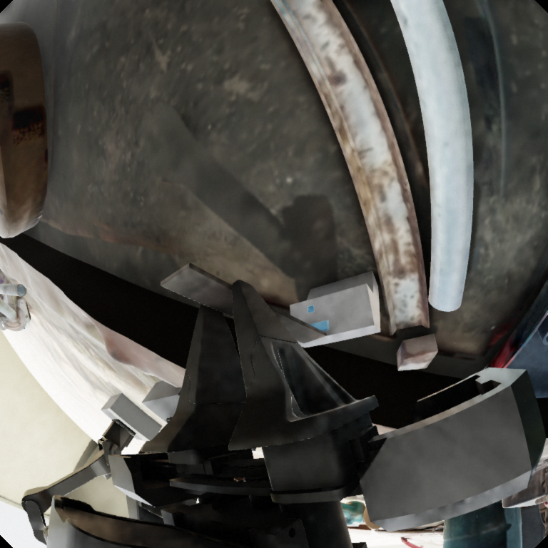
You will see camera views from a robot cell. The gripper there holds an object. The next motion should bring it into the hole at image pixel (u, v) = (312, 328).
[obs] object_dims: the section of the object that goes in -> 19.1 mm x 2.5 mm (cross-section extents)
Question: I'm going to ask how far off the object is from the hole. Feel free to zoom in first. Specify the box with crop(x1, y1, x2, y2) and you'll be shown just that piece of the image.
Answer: crop(250, 300, 350, 400)
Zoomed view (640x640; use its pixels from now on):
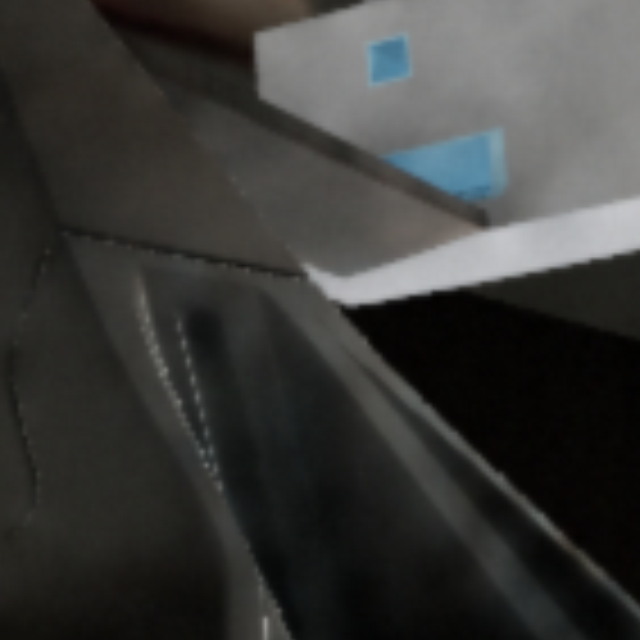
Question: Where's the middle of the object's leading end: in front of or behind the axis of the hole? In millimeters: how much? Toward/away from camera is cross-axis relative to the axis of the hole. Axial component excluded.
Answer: In front, 7.4 mm
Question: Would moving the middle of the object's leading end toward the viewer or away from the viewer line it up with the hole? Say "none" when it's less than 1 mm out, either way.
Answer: Away
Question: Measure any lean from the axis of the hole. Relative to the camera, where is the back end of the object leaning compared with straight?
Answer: Away from the camera
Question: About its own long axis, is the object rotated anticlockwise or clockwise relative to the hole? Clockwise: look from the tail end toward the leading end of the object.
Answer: Anticlockwise
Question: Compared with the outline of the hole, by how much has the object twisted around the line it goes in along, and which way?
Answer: Anticlockwise, 8°.
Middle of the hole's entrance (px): (399, 184)
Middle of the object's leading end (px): (417, 248)
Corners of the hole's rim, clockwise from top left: (309, 175), (488, 135), (494, 192), (313, 231)
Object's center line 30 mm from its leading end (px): (273, 185)
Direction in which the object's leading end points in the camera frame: [0.60, 0.40, 0.69]
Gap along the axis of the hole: 2.8 mm
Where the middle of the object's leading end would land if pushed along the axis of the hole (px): (427, 253)
